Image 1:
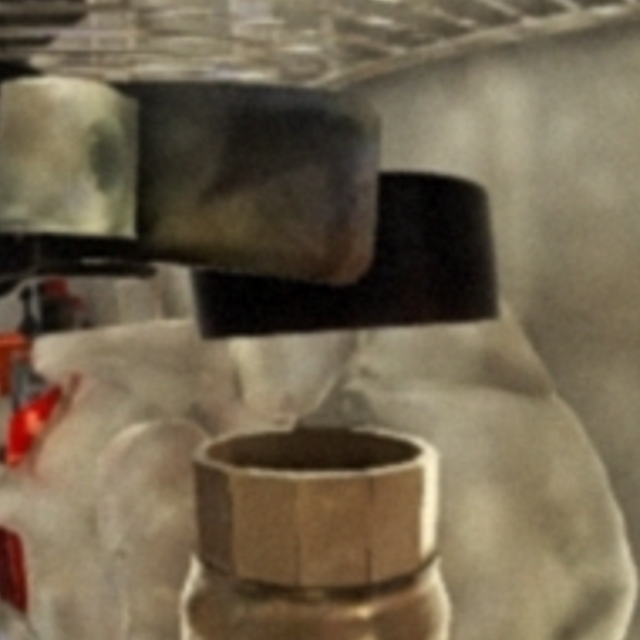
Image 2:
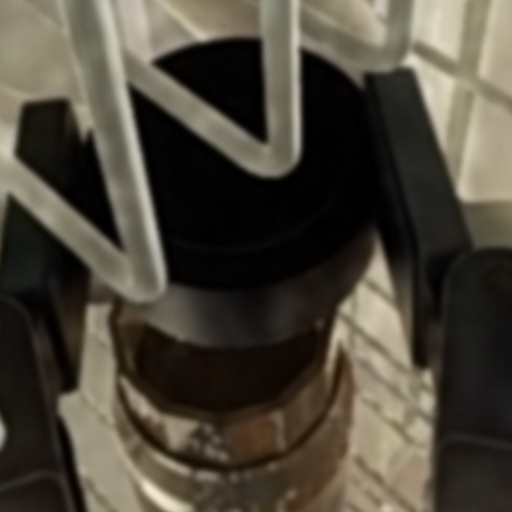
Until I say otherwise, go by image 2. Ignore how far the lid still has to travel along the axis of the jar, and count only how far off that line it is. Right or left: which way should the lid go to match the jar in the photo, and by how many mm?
Left, 5.0 mm
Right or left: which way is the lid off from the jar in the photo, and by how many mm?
Right, 5.0 mm
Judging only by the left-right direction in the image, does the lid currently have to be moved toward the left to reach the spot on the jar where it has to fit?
Yes
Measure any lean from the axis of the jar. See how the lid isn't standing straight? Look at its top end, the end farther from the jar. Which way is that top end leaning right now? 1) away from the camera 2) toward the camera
2
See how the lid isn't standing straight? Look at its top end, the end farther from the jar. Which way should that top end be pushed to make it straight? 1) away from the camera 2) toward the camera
1
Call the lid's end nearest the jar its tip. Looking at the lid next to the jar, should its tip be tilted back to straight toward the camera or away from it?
Its tip should be tilted back toward the camera.
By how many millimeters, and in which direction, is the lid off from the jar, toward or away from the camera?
5.6 mm away from the camera
